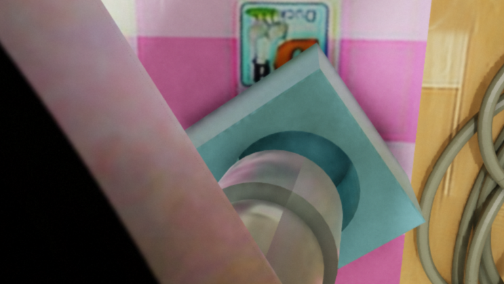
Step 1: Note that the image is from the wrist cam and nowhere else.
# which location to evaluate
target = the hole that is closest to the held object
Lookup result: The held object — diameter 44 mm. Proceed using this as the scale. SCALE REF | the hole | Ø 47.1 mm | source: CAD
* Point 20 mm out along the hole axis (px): [293, 219]
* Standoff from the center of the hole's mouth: 14.0 mm
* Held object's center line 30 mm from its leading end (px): [262, 248]
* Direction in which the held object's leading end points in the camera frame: [0.19, -0.19, 0.96]
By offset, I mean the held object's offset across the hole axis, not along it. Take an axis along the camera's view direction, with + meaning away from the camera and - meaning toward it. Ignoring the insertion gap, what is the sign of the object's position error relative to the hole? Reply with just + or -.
+
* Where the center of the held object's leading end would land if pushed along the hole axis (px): [278, 194]
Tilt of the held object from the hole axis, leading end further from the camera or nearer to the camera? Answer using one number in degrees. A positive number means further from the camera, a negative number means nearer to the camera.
8
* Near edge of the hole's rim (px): [296, 130]
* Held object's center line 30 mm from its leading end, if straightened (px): [273, 263]
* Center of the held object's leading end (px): [276, 213]
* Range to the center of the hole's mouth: 21.6 cm
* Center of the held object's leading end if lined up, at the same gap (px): [293, 210]
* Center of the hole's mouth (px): [293, 192]
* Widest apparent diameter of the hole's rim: 132 px
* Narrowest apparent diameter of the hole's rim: 118 px
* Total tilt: 11°
